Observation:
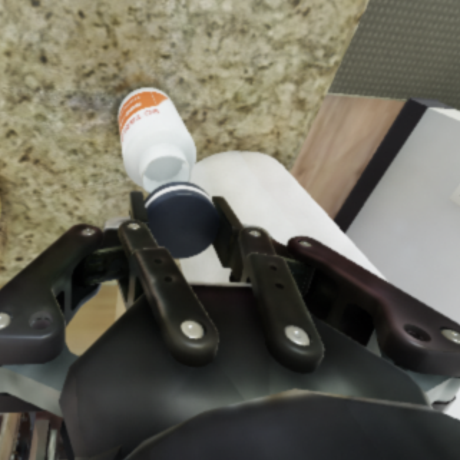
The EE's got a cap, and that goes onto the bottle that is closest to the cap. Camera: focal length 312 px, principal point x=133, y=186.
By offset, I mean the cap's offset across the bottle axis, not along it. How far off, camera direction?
2 mm too far from the camera.
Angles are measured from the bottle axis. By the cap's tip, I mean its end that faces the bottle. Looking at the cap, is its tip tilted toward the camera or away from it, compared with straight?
away
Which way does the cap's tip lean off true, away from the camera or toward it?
Away
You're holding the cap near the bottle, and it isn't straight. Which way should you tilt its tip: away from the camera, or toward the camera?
toward
